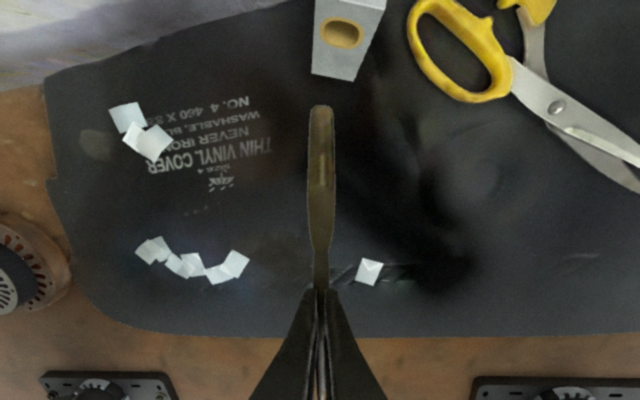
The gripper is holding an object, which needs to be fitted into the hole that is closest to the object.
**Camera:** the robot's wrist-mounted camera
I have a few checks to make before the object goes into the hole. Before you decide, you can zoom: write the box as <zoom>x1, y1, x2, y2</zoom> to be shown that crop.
<zoom>210, 0, 460, 250</zoom>
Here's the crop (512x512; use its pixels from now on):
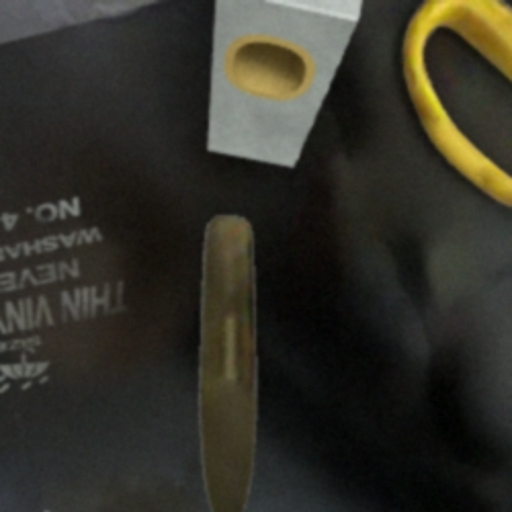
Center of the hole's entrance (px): (268, 70)
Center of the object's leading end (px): (228, 223)
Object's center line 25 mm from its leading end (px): (228, 316)
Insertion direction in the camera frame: [0.15, -0.99, -0.03]
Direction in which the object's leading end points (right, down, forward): [0.01, -0.99, 0.15]
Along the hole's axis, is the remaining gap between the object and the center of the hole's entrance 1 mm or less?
No
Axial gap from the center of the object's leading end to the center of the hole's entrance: 31 mm
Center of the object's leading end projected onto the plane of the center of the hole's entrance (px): (247, 102)
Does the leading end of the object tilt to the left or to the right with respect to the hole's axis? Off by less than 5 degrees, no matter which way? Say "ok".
Left
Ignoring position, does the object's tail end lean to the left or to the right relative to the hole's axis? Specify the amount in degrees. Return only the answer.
8 degrees right
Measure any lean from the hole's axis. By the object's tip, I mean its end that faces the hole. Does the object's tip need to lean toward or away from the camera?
It needs to lean toward the camera.
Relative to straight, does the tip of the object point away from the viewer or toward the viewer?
away
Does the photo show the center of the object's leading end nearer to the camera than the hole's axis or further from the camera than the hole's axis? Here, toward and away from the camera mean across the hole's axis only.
Further
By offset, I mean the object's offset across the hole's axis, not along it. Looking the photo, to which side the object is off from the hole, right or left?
Left
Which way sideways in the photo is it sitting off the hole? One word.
left
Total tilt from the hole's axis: 13 degrees
